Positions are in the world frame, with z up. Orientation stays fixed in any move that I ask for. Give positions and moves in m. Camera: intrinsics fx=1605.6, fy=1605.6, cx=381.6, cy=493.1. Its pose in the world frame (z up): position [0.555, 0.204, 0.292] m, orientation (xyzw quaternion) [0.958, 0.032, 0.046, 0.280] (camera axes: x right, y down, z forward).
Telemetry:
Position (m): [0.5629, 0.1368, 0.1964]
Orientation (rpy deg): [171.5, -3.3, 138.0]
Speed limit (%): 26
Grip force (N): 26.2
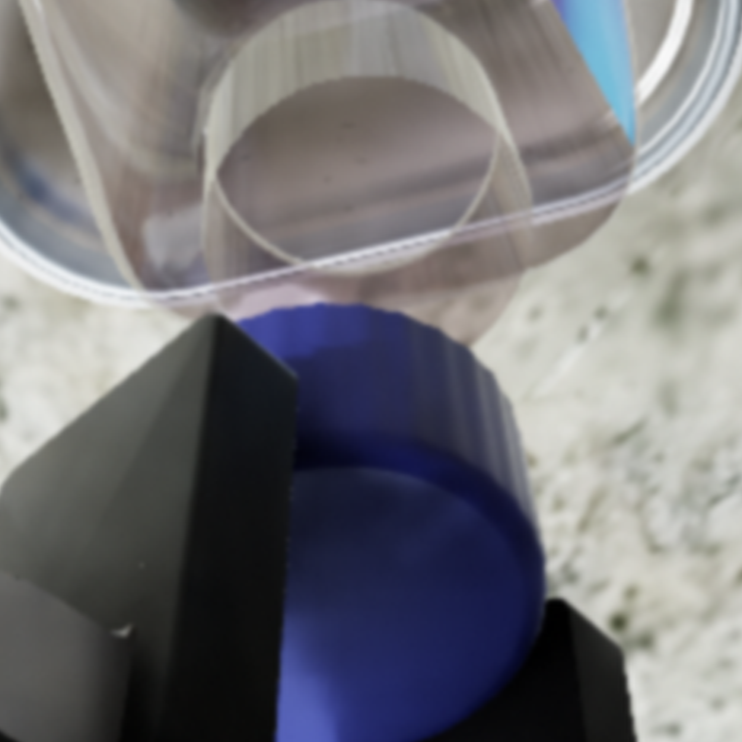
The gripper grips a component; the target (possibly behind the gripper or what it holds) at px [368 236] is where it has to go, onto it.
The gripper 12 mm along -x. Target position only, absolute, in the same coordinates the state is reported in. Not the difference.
[0.5509, 0.1368, 0.1964]
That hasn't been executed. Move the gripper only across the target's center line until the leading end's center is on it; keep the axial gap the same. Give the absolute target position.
[0.5656, 0.1527, 0.1964]
